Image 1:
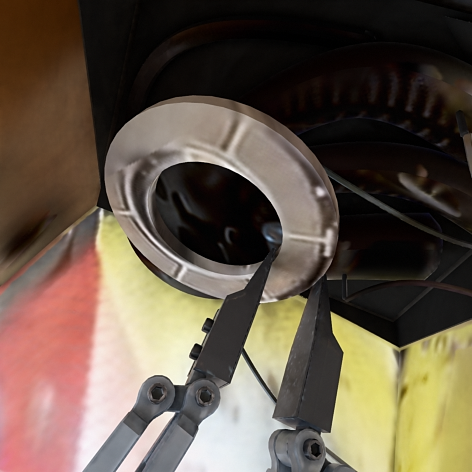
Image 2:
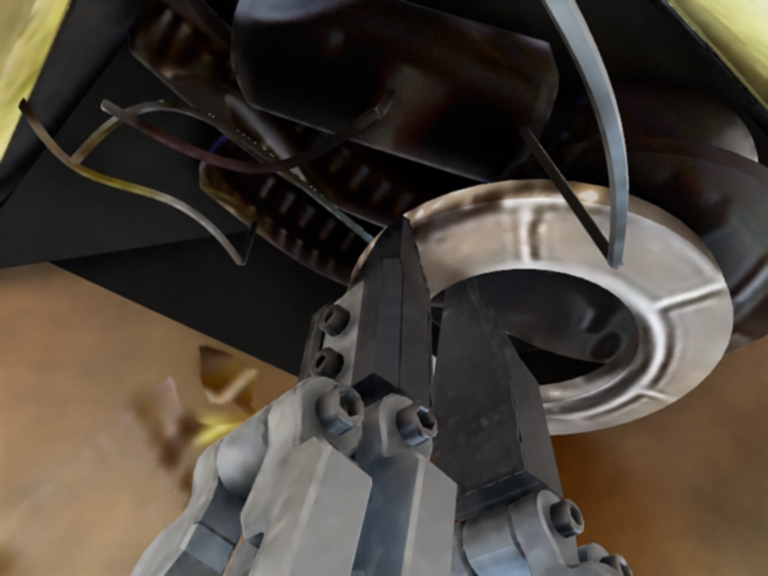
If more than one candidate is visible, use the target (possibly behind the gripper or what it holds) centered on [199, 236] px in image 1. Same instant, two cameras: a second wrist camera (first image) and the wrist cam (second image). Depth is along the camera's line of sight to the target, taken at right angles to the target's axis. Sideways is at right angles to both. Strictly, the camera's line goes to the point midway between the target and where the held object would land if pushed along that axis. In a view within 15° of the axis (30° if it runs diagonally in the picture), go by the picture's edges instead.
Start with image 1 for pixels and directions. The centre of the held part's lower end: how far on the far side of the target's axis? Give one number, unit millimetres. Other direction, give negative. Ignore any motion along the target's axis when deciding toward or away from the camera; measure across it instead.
-25.1
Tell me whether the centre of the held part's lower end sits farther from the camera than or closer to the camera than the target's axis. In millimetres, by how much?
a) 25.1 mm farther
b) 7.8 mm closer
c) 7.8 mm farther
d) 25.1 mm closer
d
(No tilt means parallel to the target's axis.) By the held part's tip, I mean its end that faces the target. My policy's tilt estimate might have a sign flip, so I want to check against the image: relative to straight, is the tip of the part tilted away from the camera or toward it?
The tip is tilted toward the camera.
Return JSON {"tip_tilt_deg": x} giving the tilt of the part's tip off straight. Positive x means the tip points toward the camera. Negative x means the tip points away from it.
{"tip_tilt_deg": 11}
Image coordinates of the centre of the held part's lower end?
(217, 216)
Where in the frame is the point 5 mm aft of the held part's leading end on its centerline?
(213, 223)
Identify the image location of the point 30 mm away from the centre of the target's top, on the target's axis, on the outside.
(176, 272)
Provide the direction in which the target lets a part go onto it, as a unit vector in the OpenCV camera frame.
[0.24, -0.52, 0.82]
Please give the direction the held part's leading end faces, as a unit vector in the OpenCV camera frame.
[0.32, -0.65, 0.69]
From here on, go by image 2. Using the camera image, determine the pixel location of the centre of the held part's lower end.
(519, 327)
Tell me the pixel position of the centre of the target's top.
(612, 281)
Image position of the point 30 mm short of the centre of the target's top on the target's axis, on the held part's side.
(607, 376)
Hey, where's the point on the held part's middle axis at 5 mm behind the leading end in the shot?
(520, 341)
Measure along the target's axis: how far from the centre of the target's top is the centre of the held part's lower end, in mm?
12.7 mm
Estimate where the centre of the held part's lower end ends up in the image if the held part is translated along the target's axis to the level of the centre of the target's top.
(525, 293)
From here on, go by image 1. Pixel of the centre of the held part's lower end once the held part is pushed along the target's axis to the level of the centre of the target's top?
(225, 204)
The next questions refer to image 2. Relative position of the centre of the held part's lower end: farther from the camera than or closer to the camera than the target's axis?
farther
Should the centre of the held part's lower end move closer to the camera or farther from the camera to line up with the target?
closer
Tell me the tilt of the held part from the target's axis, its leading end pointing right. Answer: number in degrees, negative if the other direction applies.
-9
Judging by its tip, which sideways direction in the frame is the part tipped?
Left
